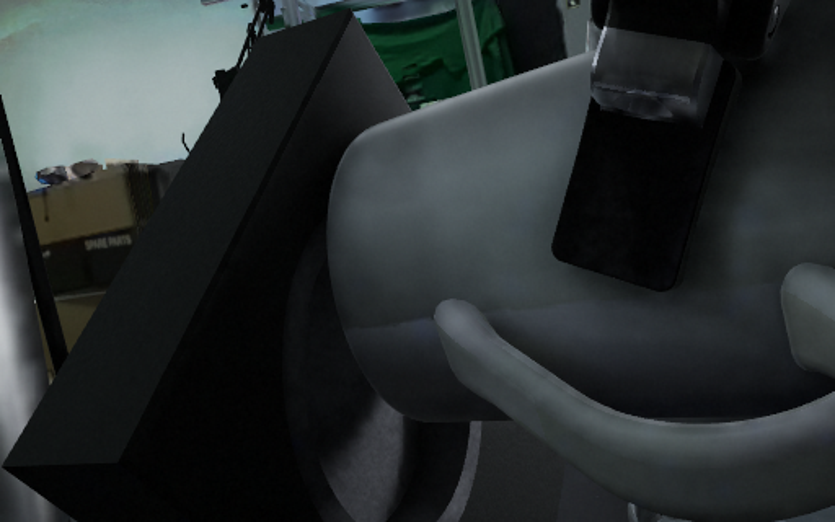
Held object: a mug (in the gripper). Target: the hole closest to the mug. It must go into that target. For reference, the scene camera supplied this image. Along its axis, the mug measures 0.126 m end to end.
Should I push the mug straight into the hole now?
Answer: No. Shift the mug 24.7 mm down in the image and 4.3 mm toward the camera. Then guide it straight in.
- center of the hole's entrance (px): [398, 378]
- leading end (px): [408, 272]
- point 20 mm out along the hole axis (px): [474, 371]
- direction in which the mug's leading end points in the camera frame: [-0.87, 0.15, 0.47]
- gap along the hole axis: 3.4 mm
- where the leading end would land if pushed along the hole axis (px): [396, 274]
